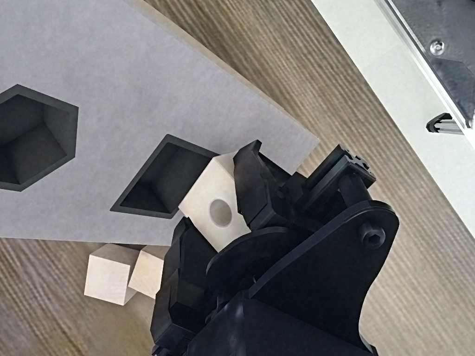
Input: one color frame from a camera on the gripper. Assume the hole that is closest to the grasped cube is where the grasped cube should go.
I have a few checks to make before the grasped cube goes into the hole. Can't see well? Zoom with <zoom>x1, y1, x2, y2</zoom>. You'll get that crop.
<zoom>30, 30, 320, 320</zoom>
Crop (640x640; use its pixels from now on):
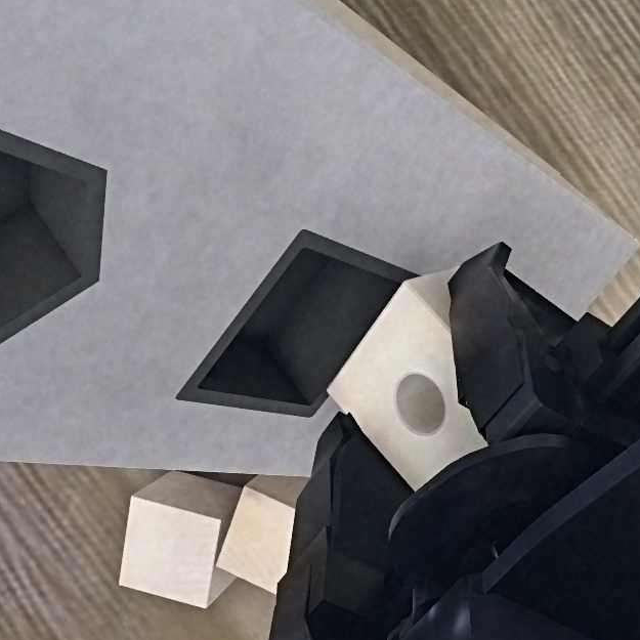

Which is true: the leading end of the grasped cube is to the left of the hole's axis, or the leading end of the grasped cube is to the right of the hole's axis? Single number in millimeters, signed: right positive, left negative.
16.0

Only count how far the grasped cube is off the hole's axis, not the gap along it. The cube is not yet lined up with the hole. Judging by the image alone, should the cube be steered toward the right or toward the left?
Toward the left

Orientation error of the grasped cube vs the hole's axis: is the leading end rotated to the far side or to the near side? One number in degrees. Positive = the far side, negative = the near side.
-12

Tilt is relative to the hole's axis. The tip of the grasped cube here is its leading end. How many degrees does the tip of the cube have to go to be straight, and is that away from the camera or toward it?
12°, away from the camera

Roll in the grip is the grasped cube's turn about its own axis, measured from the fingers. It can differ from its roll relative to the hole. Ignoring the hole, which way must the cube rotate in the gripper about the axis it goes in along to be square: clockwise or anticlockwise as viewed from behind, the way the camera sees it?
clockwise

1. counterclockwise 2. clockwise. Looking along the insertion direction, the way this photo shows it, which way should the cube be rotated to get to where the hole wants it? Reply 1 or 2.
2
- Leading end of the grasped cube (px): [413, 319]
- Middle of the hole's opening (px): [307, 333]
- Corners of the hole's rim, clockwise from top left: [303, 246], [406, 285], [311, 406], [195, 388]
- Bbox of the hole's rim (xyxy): [195, 246, 406, 406]
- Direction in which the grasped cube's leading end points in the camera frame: [-0.64, -0.71, 0.29]
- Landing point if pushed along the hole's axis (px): [376, 279]
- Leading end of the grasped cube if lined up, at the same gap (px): [342, 376]
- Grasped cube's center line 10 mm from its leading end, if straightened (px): [447, 355]
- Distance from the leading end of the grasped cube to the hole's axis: 16.1 mm
